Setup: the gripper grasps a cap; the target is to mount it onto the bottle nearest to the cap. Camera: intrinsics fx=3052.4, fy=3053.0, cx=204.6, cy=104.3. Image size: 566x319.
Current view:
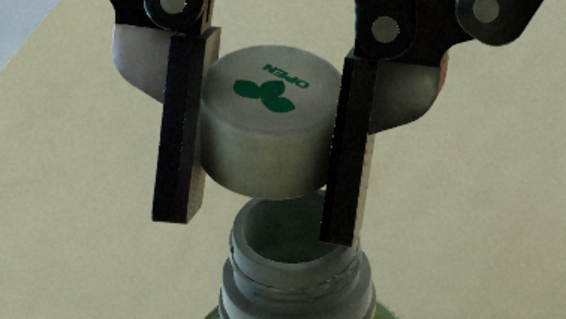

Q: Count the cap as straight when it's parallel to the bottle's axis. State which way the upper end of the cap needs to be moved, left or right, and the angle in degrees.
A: Left, 4 degrees
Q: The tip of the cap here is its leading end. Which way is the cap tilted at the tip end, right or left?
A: Left
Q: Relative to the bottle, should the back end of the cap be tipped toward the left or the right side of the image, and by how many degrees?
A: Toward the left side, 4 degrees
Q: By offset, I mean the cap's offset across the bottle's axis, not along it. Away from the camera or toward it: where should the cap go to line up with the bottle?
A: Toward it
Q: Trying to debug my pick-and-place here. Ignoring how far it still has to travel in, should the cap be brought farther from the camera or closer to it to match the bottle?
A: Closer
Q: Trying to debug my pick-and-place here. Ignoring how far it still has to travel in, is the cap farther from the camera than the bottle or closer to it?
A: Farther
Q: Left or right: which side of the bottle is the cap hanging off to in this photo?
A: left
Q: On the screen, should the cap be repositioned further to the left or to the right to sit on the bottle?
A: It should be repositioned further to the right.
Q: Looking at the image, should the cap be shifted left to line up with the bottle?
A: No
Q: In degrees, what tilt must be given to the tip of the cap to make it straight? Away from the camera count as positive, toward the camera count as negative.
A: +2°
